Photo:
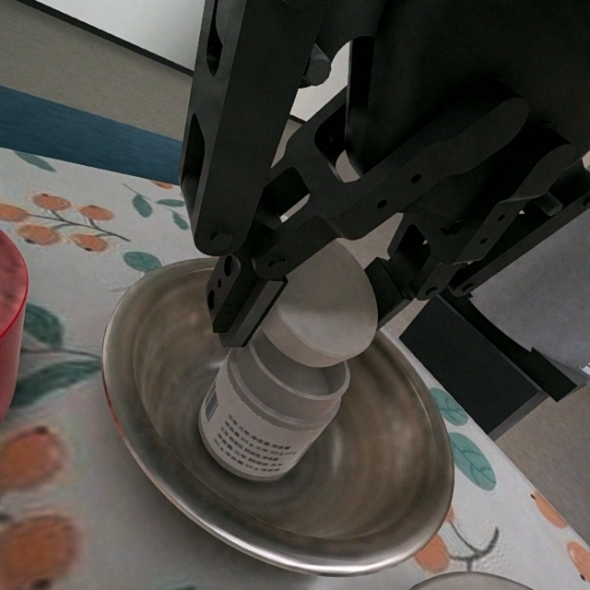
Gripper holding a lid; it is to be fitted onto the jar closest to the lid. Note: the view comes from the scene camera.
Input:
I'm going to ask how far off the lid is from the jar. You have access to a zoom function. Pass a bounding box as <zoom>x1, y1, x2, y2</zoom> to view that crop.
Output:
<zoom>170, 220, 410, 460</zoom>
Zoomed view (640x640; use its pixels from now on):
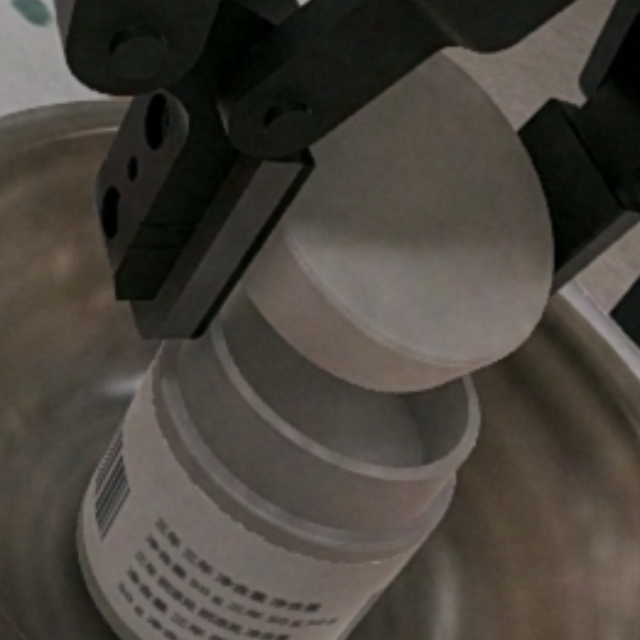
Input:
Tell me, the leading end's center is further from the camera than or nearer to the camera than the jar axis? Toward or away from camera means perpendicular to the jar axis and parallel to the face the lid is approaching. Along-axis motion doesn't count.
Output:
further
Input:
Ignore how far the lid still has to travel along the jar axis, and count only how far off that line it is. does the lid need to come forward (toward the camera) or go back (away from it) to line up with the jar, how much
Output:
forward, 9.2 mm
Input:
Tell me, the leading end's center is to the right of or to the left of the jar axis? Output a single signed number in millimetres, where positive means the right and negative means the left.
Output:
-8.2
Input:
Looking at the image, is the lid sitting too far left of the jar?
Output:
Yes
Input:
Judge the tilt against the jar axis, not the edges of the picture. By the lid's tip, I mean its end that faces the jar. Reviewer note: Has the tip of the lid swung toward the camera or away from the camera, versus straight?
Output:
The tip has swung 18° away from the camera.
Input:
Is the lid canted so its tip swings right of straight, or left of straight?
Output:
Left
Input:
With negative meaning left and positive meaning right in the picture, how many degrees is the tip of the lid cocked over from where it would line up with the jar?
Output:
-18°
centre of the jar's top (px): (348, 353)
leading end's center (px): (366, 217)
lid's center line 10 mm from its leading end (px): (410, 188)
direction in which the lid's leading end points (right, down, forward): [-0.57, 0.41, 0.71]
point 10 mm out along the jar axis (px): (381, 303)
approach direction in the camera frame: [-0.44, 0.76, 0.48]
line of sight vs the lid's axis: 46°
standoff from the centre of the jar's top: 14.9 mm
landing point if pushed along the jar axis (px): (320, 292)
